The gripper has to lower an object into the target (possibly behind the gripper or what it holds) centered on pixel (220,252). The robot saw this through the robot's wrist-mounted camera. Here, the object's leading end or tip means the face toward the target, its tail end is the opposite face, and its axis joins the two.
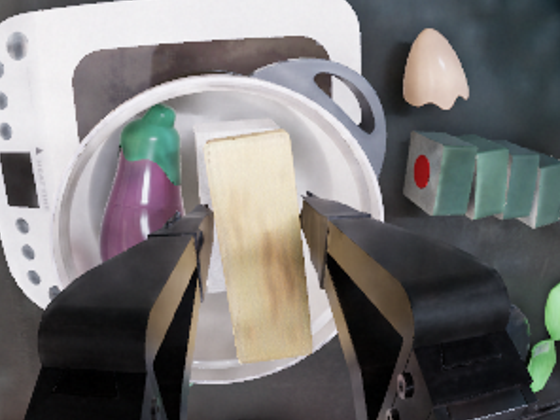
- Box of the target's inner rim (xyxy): [56, 81, 380, 377]
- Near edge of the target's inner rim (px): (178, 85)
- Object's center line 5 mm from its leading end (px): (262, 253)
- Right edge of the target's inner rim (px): (380, 211)
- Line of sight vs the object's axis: 21°
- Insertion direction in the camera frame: [-0.06, -0.24, 0.97]
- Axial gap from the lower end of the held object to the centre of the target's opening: 5.1 mm

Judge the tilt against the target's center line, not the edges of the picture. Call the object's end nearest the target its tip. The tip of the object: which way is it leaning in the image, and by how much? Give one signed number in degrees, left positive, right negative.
-4°

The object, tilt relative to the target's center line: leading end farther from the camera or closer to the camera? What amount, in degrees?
Farther, 6°

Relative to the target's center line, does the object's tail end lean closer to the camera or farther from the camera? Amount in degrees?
Closer, 6°
